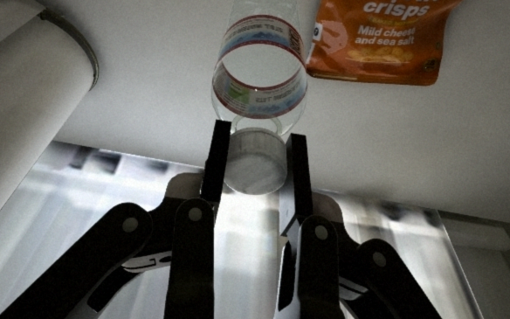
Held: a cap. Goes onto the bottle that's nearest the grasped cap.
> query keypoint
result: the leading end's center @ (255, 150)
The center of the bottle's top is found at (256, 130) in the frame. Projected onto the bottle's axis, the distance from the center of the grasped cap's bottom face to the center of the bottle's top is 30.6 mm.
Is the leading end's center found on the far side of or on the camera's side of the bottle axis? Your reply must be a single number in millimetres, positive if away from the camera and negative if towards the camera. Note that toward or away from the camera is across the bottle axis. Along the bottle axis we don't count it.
-19
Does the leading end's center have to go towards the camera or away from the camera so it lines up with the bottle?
away
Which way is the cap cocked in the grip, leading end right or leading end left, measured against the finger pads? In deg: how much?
right, 1°
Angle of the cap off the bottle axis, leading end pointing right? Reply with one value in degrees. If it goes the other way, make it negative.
-1
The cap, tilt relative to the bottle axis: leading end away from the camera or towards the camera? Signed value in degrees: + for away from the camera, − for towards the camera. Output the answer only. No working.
6
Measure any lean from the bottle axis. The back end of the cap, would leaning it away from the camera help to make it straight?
Yes
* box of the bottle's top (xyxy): [230, 111, 282, 146]
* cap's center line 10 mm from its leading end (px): (254, 167)
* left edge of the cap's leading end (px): (223, 149)
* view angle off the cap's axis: 45°
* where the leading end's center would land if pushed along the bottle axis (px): (258, 105)
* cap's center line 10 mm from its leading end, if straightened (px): (253, 169)
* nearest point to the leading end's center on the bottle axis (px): (253, 175)
